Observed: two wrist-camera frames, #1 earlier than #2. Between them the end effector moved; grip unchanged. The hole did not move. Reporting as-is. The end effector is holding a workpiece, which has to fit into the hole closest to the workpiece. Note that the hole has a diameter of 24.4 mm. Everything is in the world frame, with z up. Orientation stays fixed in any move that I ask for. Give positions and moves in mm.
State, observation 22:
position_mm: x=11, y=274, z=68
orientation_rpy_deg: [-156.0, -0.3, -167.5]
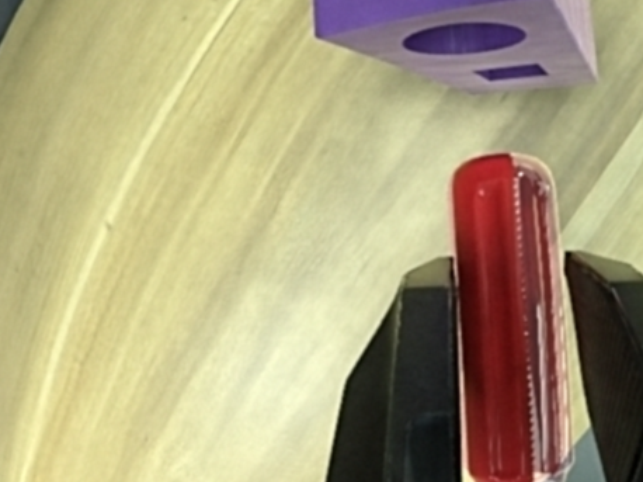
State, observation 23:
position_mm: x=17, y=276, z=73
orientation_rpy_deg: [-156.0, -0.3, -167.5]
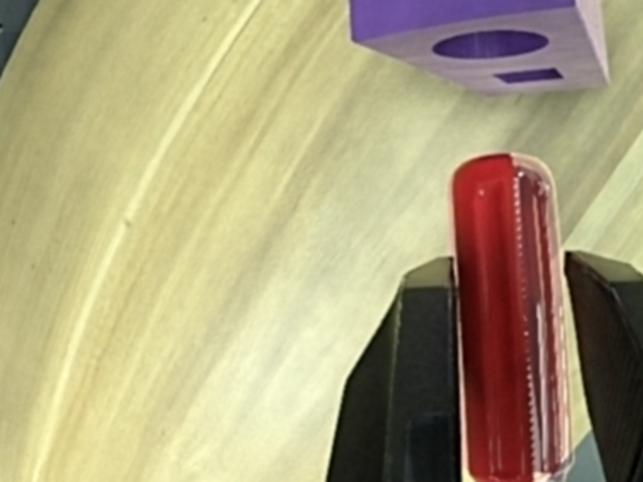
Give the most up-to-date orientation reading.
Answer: [-156.0, -0.3, -167.5]

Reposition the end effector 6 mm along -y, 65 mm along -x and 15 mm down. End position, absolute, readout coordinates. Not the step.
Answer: x=-48, y=270, z=58

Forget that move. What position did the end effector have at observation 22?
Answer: x=11, y=274, z=68
